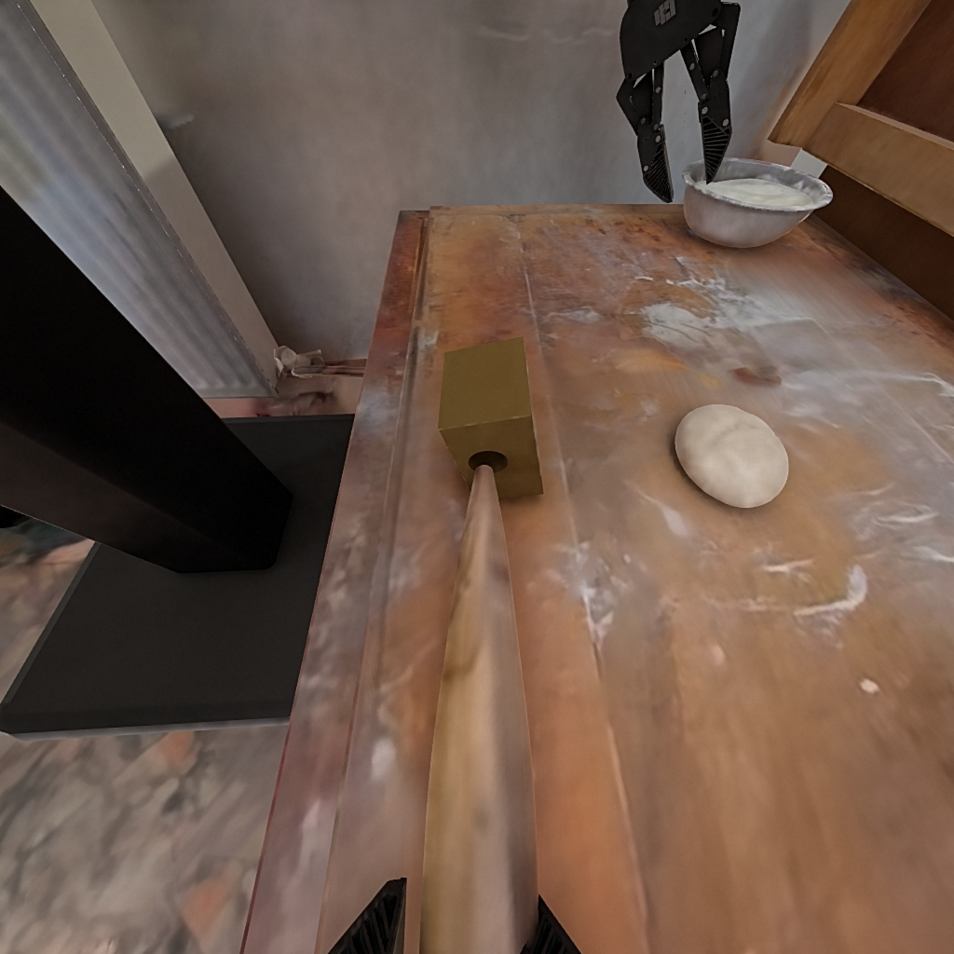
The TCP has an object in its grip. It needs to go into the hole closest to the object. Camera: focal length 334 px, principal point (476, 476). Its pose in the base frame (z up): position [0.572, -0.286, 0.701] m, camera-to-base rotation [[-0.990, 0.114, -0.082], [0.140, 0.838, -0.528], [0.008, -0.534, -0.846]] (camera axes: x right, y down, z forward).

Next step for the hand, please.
Shift the object 2.0 mm right and 2.1 mm away from the camera. Then push it straight in.
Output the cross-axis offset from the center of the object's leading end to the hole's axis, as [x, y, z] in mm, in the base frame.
[-2.1, 0.3, -2.0]
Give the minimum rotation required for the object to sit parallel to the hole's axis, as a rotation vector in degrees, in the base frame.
[0, 0, 1]
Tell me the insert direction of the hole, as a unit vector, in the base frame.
[-0.15, -0.99, 0.00]
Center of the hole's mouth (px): (488, 462)
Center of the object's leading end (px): (484, 466)
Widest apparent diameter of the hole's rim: 40 px
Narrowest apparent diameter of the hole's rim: 23 px
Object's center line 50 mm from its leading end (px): (483, 563)
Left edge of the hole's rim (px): (468, 463)
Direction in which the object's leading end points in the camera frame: [0.02, -0.84, 0.54]
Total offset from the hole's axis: 2.9 mm
